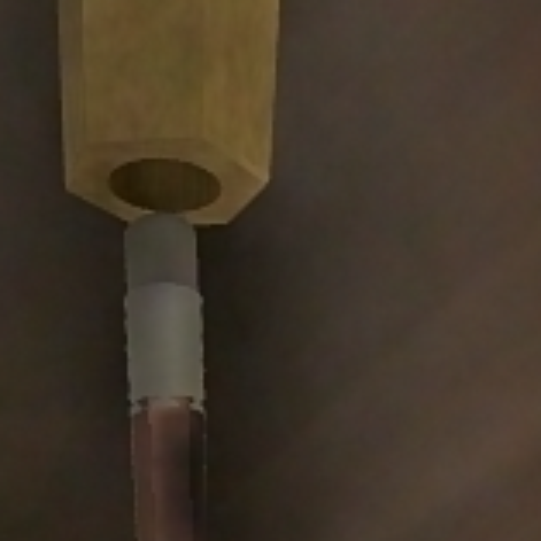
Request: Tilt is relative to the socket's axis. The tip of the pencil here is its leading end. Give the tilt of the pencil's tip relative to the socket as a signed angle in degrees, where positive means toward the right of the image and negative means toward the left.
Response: -3°

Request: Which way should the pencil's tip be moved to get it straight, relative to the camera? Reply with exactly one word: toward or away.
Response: toward

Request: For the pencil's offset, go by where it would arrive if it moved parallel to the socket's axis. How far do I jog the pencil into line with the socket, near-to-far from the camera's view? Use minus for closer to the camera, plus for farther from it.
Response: +3.0 mm

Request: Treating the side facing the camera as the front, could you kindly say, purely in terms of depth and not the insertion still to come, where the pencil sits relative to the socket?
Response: In front of it
